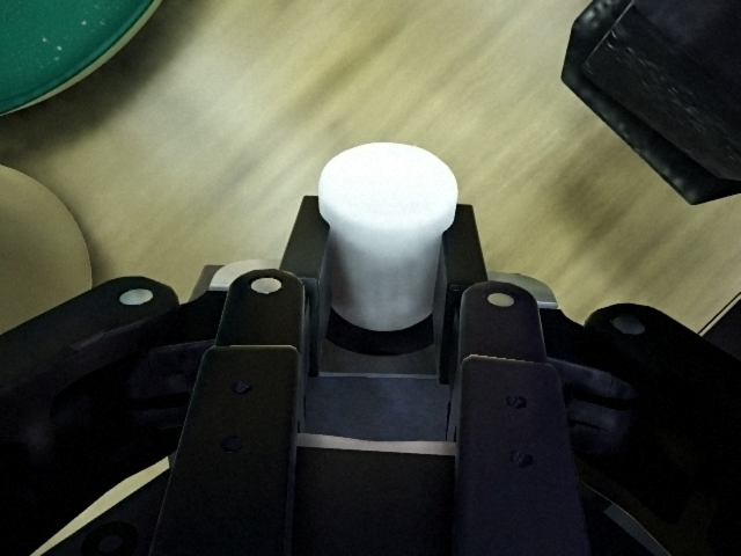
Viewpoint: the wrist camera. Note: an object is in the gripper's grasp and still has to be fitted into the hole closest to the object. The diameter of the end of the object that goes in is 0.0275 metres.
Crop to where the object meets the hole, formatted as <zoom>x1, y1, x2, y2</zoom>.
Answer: <zoom>230, 100, 520, 390</zoom>
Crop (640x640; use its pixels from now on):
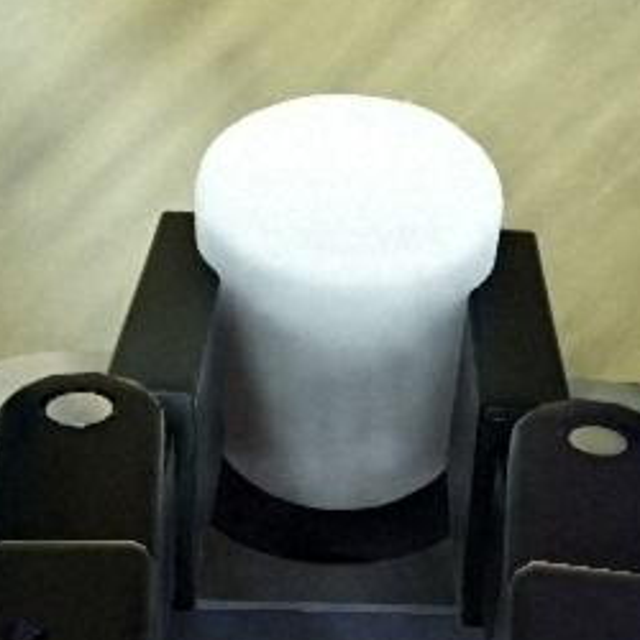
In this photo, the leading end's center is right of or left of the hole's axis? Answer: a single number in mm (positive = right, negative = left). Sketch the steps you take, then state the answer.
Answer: Leading end at [336, 423], hole at [331, 480]
Gap along the axis ≈ 4.2 mm
Pushed straight in, it lands at [334, 457]
Its miss has a component of 1.9 px right
Scale that way ≈ 9.54 px/mm
Offset = 1.9 / 9.54 = 0.2 mm
Final answer: 0.2
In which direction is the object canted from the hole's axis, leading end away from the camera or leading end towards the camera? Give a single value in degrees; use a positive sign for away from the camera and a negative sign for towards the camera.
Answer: 16
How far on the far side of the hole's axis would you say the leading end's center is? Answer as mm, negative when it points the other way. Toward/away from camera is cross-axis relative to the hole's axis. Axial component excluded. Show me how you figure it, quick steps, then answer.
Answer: Leading end at [336, 423], hole at [331, 480]
Gap along the axis ≈ 4.2 mm
Pushed straight in, it lands at [334, 457]
Its miss has a component of 23.0 px away from the camera
Scale that way ≈ 4.96 px/mm
Offset = 23.0 / 4.96 = 4.6 mm
Final answer: 4.6
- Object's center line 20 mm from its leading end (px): [344, 277]
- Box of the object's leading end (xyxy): [210, 339, 461, 519]
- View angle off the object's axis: 44°
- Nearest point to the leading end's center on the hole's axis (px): [333, 445]
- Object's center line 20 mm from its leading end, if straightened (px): [345, 247]
